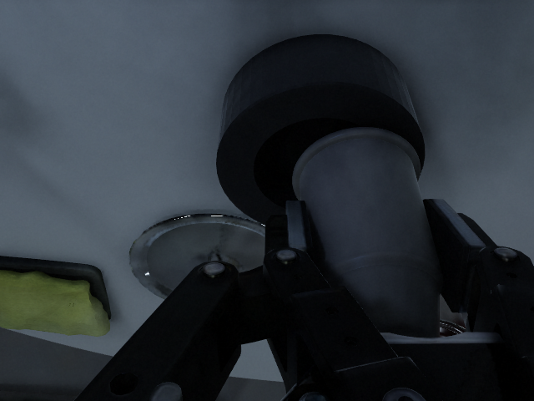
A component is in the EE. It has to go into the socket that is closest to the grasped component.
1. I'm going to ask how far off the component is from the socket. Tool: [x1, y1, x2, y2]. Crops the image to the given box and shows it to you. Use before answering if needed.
[160, 40, 490, 370]
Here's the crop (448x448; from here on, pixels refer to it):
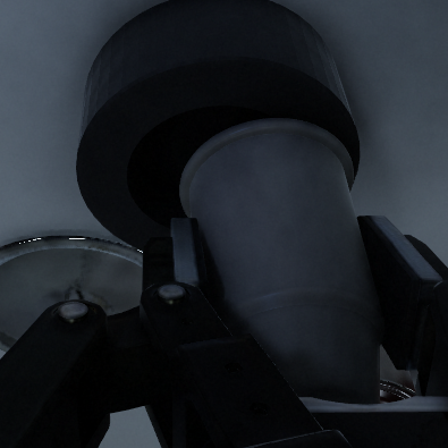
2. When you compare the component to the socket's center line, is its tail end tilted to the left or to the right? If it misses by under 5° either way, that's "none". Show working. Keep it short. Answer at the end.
Leading end at [264, 181]
50 mm back along its center line: [292, 338]
If it were straight, that would be at [290, 339]
The difference has a component of 2.5 px to the right
At about 4.59 px/mm, that's 2.5 / 4.59 = 0.5 mm
Its tail end leans asin(0.5 / 50) = 1° that way, so its leading end points to the left
Answer: none
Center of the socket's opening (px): [216, 177]
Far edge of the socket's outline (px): [225, 235]
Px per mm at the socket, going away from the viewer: 2.6
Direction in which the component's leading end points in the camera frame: [0.00, -0.73, 0.68]
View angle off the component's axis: 45°
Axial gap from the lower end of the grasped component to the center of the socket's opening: 2.9 mm
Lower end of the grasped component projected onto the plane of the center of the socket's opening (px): [263, 174]
